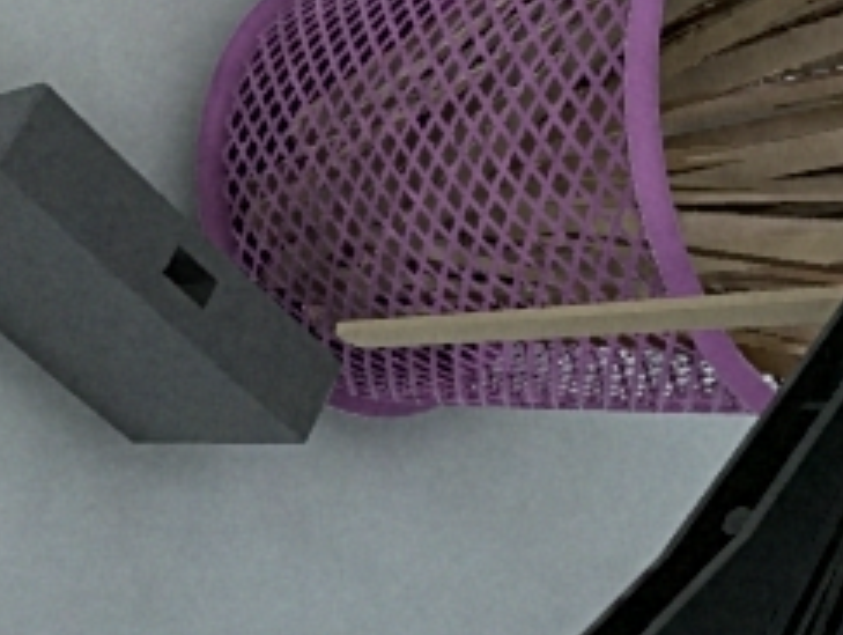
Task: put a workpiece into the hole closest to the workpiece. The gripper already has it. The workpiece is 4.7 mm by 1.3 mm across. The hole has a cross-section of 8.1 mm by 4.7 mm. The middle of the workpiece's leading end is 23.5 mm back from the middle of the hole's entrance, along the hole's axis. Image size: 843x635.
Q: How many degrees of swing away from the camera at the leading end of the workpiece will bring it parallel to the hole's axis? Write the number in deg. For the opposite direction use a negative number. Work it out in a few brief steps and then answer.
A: If it were straight, the workpiece would be seen about 41° from end-on
It's seen about 35° from end-on
Its back end leans 41 - 35 = 6° nearer to the camera, so its leading end points further from the camera
Answer: -6
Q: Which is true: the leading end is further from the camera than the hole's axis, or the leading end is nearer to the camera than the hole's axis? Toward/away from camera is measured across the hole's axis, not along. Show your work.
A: Leading end at [344, 335], hole at [190, 277]
Gap along the axis ≈ 23.5 mm
Pushed straight in, it lands at [231, 342]
Its miss has a component of 35.6 px further from the camera
Scale that way ≈ 5.96 px/mm
Offset = 35.6 / 5.96 = 6.0 mm
Answer: further
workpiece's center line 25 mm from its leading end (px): [468, 328]
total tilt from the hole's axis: 6 degrees
